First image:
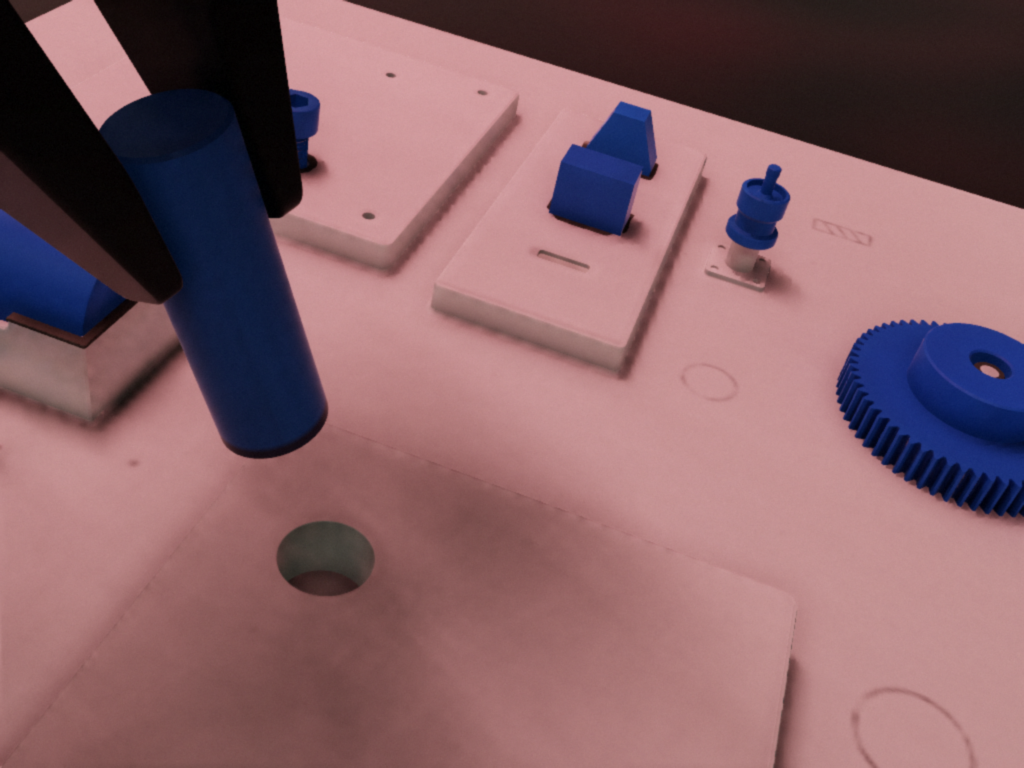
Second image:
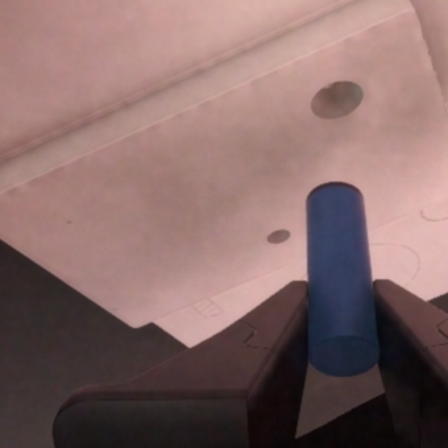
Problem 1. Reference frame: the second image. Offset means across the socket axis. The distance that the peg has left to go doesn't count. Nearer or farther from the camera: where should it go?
farther

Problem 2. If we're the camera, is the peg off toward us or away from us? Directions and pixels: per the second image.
toward us

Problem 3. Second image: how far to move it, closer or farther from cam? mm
farther, 5 mm

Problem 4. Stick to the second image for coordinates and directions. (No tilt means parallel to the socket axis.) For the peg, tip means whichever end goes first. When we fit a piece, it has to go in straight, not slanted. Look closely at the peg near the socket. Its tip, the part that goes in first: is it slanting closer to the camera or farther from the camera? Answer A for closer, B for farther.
B

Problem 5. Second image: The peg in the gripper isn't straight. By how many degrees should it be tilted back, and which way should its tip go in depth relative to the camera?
13°, tip toward the camera

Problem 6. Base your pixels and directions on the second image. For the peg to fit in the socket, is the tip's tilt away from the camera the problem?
Yes

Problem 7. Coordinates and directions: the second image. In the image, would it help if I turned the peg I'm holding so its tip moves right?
No

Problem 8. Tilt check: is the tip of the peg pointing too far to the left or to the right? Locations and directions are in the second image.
right

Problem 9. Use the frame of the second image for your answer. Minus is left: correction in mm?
11 mm

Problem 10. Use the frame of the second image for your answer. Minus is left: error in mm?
-11 mm

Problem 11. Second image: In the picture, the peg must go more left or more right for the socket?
More right
